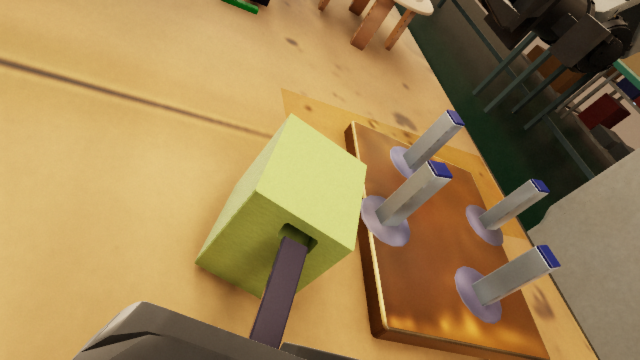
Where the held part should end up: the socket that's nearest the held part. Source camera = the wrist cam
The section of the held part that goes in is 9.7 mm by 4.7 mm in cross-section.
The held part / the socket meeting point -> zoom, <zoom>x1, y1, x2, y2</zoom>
<zoom>220, 190, 390, 360</zoom>
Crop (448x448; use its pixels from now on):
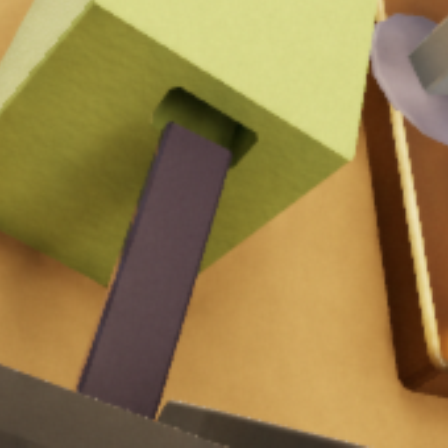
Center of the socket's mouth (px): (203, 129)
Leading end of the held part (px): (198, 139)
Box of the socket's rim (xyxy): [149, 88, 257, 167]
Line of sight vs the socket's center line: 50°
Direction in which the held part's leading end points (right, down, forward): [0.24, -0.76, 0.60]
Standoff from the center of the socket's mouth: 4 mm
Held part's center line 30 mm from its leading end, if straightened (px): (130, 362)
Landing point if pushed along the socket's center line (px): (205, 116)

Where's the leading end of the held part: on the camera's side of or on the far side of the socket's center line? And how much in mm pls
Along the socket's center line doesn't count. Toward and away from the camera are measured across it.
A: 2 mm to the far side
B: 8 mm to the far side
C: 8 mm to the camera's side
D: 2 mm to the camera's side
D

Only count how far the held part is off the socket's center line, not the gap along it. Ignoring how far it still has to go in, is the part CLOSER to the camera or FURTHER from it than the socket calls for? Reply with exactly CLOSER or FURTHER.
CLOSER

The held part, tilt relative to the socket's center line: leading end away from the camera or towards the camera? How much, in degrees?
Towards, 12°

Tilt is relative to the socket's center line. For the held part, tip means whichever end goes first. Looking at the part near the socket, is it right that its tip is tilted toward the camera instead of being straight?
Yes

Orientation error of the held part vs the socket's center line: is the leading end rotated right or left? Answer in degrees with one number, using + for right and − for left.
1

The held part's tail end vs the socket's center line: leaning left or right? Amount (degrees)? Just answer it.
Left, 1°

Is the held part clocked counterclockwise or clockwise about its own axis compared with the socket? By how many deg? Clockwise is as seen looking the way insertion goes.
Counterclockwise, 3°

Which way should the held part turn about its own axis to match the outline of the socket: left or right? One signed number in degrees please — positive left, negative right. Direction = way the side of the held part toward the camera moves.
-3
